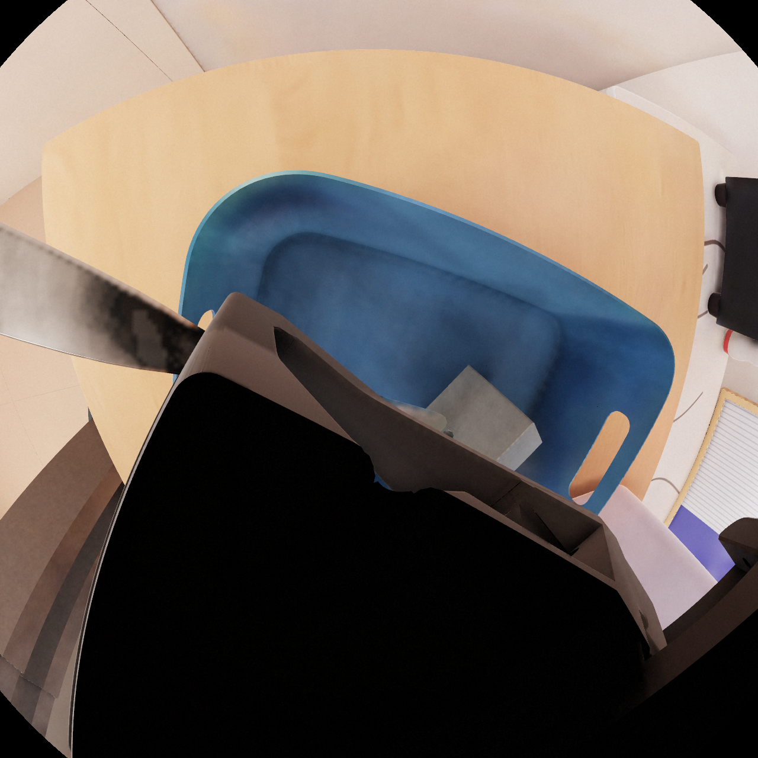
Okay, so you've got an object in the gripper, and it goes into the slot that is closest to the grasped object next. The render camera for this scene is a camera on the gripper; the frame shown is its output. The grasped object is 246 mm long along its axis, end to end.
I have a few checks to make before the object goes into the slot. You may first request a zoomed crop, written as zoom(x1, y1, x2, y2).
zoom(390, 390, 490, 490)
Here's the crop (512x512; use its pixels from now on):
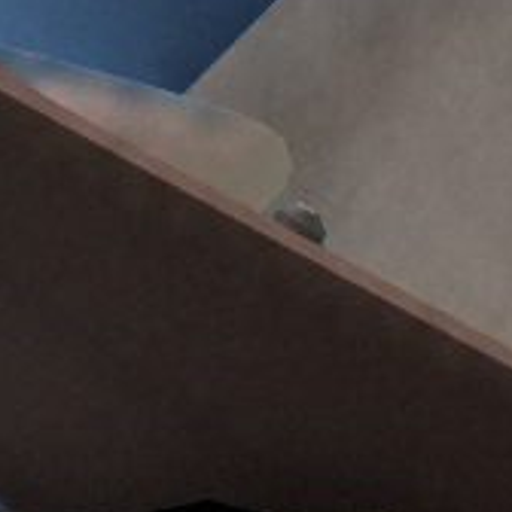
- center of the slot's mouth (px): [255, 273]
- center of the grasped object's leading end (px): [254, 201]
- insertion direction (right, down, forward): [0.53, 0.39, 0.76]
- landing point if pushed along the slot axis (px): [295, 230]

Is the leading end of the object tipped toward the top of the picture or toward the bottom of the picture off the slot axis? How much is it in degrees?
up, 9 deg

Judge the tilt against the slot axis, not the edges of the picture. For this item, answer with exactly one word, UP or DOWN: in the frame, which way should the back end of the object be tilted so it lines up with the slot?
UP

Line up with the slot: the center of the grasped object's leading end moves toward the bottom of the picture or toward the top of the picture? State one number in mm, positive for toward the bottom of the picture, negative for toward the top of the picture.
3.5

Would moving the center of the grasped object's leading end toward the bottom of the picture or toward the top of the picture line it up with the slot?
down

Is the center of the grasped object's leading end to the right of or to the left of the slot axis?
right

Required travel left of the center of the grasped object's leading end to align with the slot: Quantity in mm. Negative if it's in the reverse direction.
4.4
